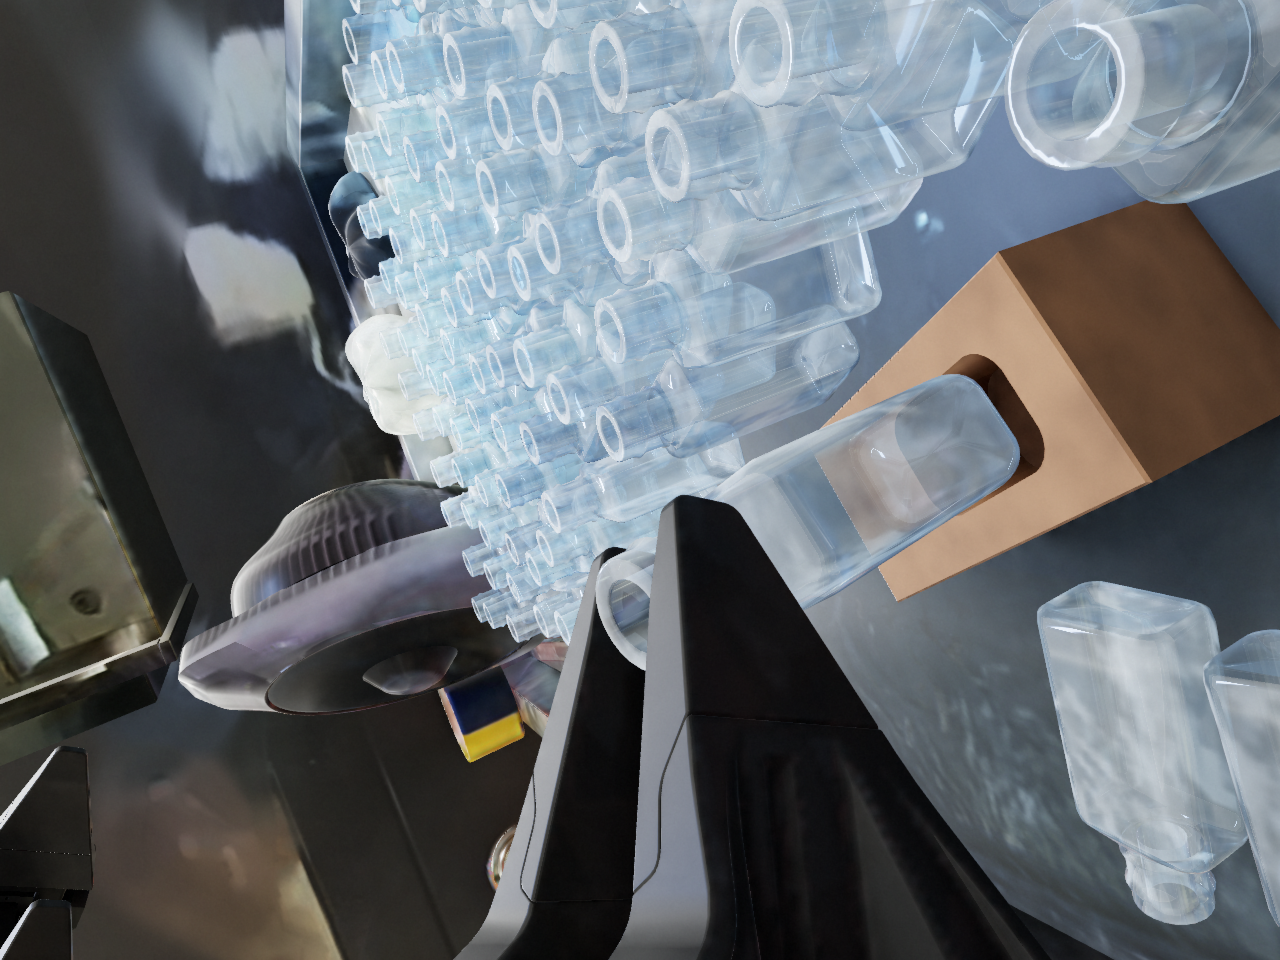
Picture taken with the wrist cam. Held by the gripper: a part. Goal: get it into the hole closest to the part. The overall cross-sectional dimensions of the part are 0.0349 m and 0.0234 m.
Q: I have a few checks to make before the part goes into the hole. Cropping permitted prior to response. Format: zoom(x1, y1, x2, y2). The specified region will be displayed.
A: zoom(420, 150, 1160, 890)
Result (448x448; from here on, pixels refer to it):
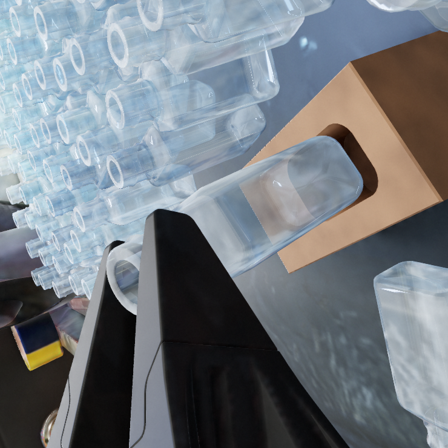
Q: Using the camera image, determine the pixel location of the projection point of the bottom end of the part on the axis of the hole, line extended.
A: (312, 182)
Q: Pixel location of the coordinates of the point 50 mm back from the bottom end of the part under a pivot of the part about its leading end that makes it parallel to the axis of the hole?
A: (184, 239)
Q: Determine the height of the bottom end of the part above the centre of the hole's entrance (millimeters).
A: 7.1 mm
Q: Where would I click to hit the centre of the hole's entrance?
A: (328, 175)
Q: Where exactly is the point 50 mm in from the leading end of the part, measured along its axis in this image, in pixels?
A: (214, 236)
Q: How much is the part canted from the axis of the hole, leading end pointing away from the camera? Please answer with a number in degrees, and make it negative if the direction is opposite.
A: 16.2
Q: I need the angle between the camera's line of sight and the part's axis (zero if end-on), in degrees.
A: 34.9°
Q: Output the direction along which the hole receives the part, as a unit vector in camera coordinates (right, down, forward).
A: [0.87, -0.34, 0.36]
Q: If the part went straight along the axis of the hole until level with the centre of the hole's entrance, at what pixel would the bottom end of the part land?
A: (327, 175)
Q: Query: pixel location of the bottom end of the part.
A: (311, 182)
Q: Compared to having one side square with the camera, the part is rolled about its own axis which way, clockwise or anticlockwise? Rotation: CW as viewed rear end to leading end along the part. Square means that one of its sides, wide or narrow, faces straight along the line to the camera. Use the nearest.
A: anticlockwise
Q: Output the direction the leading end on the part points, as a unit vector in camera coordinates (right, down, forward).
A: [0.73, -0.31, 0.61]
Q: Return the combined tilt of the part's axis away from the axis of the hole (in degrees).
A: 16.5°
